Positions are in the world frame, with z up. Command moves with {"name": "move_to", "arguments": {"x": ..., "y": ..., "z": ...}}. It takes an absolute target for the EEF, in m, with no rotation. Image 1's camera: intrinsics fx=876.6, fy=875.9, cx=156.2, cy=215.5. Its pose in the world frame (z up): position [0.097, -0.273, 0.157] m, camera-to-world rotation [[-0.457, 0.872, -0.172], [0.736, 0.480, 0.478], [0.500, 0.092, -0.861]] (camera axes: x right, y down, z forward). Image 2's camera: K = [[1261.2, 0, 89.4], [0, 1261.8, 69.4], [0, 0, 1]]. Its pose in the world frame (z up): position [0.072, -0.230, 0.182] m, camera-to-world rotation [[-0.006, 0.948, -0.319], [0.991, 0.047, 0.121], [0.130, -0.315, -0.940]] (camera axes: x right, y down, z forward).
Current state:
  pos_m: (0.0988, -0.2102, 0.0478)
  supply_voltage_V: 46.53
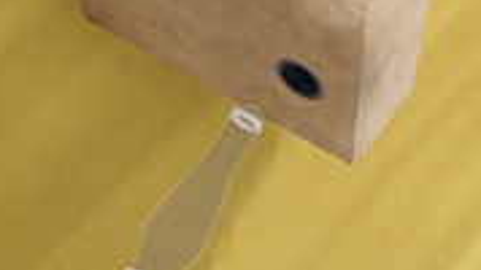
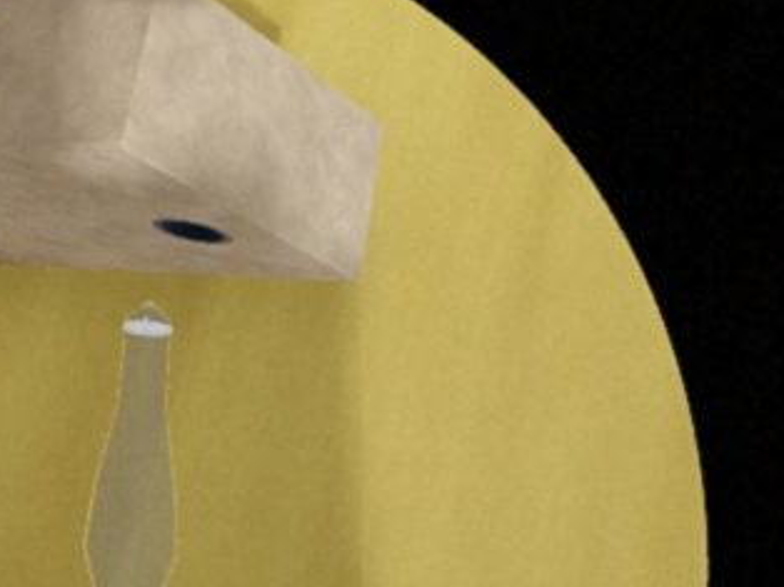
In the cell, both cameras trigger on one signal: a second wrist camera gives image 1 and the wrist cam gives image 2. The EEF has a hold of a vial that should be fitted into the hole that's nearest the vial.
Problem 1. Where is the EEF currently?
(0.0988, -0.2102, 0.0478)
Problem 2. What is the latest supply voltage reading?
46.53 V
